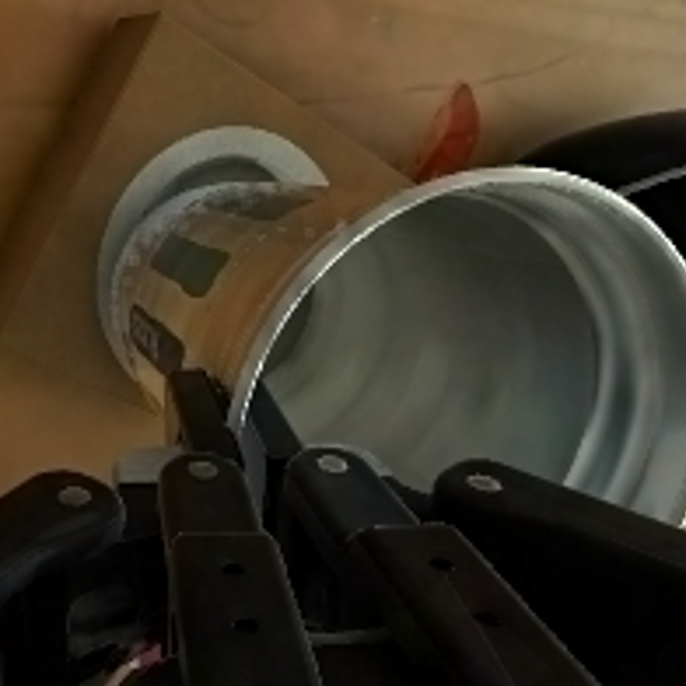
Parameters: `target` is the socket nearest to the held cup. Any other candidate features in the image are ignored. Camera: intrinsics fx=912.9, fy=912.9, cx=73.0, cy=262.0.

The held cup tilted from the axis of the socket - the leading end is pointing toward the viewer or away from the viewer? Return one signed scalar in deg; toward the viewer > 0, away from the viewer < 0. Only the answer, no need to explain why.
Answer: -8.2
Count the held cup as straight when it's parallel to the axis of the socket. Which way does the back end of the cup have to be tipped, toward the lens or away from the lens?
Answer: Away from the lens
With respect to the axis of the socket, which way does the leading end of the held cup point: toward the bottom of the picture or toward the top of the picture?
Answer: Up
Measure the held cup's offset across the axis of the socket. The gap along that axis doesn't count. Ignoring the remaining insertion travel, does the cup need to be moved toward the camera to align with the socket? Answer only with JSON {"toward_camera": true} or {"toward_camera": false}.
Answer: {"toward_camera": false}
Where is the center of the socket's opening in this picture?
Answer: (228, 271)
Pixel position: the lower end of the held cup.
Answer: (214, 293)
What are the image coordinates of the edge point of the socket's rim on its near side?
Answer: (132, 234)
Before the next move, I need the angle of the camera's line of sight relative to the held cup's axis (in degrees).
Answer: 25.5°
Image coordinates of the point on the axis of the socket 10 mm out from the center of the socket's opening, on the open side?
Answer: (246, 277)
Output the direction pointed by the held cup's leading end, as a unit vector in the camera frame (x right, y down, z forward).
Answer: [-0.23, -0.19, 0.96]
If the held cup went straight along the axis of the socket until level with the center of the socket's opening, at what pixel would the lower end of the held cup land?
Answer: (203, 289)
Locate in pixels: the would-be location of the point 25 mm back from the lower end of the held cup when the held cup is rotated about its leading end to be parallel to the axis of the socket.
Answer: (261, 312)
